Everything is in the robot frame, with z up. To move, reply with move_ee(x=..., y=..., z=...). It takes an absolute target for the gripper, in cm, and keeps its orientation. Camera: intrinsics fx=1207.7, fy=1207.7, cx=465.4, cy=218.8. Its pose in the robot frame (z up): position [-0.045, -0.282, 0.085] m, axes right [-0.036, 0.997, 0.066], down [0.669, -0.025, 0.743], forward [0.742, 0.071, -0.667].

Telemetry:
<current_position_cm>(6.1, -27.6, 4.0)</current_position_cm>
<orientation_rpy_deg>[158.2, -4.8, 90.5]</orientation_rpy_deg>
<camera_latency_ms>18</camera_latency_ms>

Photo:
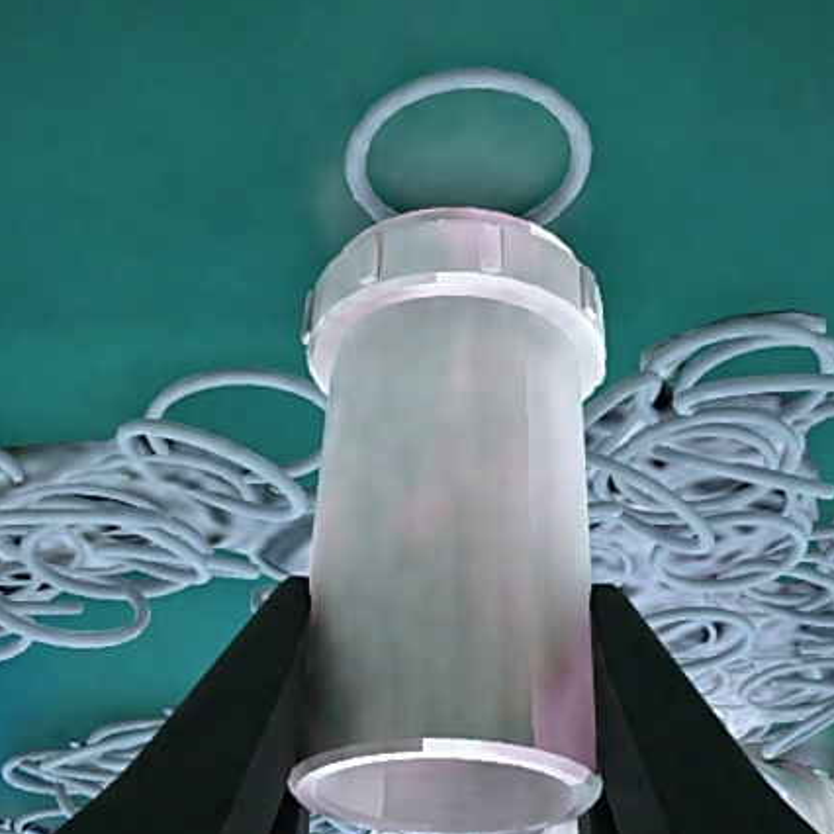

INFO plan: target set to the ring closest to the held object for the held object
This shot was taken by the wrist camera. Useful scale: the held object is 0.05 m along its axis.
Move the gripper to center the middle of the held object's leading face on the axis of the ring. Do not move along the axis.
move_ee(x=4.6, y=-27.5, z=4.0)

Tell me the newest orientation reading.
[158.2, -4.8, 90.5]

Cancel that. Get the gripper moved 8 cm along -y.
move_ee(x=6.1, y=-35.6, z=4.0)
